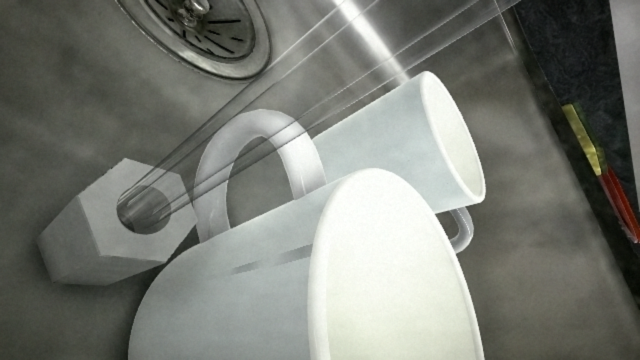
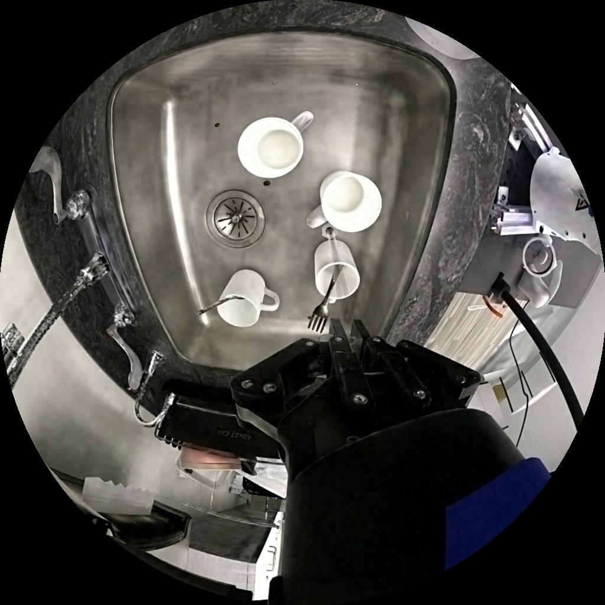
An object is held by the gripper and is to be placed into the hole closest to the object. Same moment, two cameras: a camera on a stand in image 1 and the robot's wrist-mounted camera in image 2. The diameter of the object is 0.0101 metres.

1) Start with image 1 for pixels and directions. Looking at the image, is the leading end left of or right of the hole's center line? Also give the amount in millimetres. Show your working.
Leading end at (140, 208), hole at (145, 209)
Gap along the axis ≈ 2.0 mm
Pushed straight in, it lands at (137, 210)
Its miss has a component of 7.3 px left
Scale that way ≈ 4.34 px/mm
Offset = 7.3 / 4.34 = 1.7 mm
So: 1.7 mm left
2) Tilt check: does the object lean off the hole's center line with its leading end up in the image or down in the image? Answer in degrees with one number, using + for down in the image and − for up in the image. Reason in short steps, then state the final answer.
Leading end at (140, 208)
50 mm back along its center line: (271, 112)
If it were straight, that would be at (274, 116)
The difference has a component of 2.4 px up in the image
At about 5.19 px/mm, that's 2.4 / 5.19 = 0.5 mm
Its rear end leans asin(0.5 / 50) = 1° that way, so its leading end points down in the image
So: 1
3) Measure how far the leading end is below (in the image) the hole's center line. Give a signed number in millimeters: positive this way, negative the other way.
0.9
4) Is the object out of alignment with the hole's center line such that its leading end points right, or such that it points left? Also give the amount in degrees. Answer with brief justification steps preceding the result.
Leading end at (140, 208)
50 mm back along its center line: (271, 112)
If it were straight, that would be at (274, 116)
The difference has a component of 3.3 px left
At about 6.16 px/mm, that's 3.3 / 6.16 = 0.5 mm
Its rear end leans asin(0.5 / 50) = 1° that way, so its leading end points right
So: 1° right
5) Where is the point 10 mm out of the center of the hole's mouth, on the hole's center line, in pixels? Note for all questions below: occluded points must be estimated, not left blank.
(162, 197)
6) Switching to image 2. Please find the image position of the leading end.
(330, 232)
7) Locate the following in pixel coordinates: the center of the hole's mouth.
(329, 230)
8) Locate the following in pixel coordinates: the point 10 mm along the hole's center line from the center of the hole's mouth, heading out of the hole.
(330, 233)
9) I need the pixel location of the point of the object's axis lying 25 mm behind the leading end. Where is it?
(331, 238)
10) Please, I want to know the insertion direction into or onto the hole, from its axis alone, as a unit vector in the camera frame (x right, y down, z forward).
[0.03, -0.64, 0.77]
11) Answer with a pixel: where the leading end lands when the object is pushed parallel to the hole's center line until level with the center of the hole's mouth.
(330, 231)
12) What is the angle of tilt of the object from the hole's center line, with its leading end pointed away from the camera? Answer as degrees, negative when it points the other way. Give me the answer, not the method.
0
